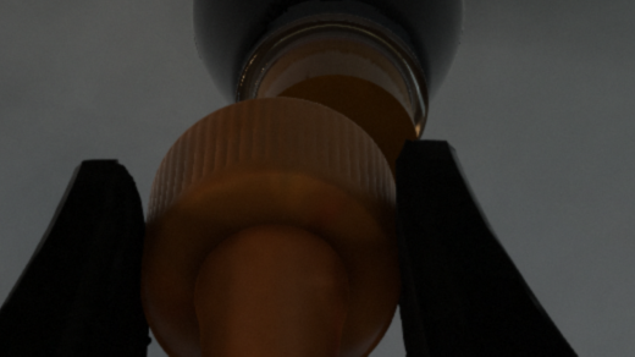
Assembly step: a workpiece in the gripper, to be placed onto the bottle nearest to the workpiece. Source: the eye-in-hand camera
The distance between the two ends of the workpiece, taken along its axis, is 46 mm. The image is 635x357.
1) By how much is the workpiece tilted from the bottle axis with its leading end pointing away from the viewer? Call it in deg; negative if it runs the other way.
0

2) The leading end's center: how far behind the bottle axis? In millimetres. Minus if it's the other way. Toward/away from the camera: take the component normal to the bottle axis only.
-3
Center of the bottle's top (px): [334, 153]
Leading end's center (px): [274, 207]
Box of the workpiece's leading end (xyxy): [149, 94, 395, 314]
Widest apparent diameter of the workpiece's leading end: 247 px
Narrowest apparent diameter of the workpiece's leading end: 219 px
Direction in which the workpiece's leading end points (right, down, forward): [-0.12, -0.30, 0.95]
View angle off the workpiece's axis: 27°
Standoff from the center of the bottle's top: 24 mm
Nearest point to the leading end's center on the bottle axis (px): [337, 229]
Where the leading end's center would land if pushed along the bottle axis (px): [280, 134]
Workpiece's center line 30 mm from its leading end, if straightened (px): [265, 340]
